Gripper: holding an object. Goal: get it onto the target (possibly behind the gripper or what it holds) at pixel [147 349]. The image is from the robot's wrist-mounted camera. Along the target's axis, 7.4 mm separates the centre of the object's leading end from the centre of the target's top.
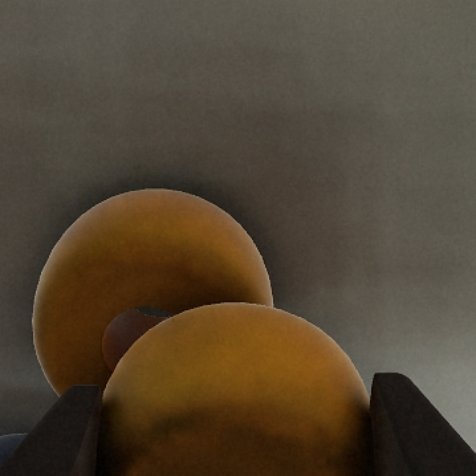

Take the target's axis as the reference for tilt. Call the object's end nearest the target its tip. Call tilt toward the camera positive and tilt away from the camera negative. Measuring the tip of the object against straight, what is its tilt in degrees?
+8°

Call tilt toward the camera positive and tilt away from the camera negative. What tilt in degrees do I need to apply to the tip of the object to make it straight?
-8°

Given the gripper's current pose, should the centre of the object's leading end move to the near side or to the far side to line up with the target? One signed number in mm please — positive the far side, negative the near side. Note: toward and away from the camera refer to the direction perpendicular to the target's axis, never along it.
-0.2

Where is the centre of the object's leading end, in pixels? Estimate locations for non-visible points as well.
(235, 394)

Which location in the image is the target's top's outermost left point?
(36, 338)

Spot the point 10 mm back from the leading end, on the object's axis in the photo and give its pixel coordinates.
(235, 458)

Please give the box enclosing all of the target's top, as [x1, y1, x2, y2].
[38, 248, 257, 443]

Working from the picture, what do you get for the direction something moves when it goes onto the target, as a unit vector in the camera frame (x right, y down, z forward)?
[0.04, -0.35, 0.93]

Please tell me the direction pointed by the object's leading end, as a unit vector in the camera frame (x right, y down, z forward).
[0.02, -0.48, 0.88]

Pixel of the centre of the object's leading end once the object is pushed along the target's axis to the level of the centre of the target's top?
(236, 360)

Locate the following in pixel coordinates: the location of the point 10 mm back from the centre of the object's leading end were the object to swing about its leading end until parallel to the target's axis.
(234, 447)
